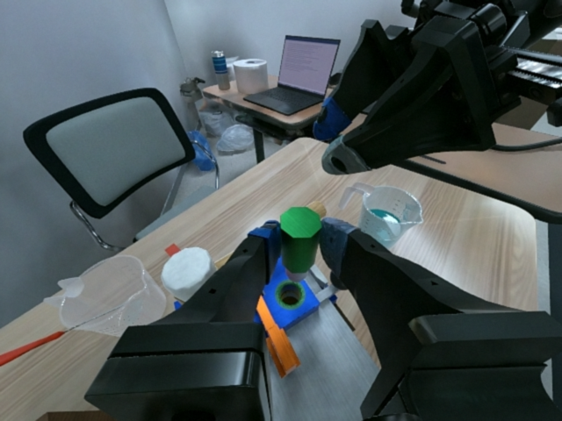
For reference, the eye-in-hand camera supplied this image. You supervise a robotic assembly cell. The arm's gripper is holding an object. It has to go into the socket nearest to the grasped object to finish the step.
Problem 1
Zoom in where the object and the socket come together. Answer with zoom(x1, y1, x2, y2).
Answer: zoom(250, 220, 350, 320)
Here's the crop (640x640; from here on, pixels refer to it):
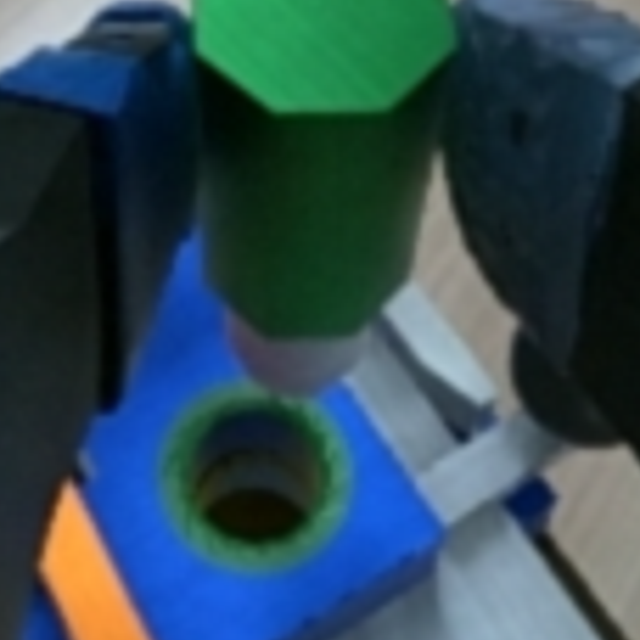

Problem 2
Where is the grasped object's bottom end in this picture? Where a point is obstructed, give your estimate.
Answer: (295, 342)

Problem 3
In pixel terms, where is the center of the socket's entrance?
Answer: (254, 471)

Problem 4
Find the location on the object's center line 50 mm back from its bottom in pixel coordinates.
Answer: (314, 99)

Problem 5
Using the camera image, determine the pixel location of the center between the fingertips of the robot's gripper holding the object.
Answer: (306, 3)

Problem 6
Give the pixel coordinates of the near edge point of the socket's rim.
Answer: (252, 546)

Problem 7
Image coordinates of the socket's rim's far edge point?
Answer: (257, 401)

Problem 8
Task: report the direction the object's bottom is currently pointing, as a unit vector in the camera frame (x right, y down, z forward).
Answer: [0.02, 0.68, 0.73]

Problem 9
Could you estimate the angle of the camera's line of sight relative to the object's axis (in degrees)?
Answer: 26°

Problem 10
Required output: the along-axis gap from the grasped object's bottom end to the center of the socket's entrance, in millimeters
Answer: 33 mm

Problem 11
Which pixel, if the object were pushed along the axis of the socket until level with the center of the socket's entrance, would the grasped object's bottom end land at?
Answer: (289, 453)

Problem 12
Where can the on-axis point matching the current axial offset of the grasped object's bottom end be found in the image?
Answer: (254, 361)

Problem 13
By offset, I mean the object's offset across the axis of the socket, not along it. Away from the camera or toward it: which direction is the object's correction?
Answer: Toward the camera.

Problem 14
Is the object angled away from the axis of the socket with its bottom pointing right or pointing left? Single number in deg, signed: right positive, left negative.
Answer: -1

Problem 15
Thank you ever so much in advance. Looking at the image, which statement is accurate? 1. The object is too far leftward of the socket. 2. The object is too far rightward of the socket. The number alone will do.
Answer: 2

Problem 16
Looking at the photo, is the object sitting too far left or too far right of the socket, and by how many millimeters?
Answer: Too far right, 5 mm

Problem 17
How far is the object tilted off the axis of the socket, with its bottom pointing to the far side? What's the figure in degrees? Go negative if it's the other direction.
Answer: 1
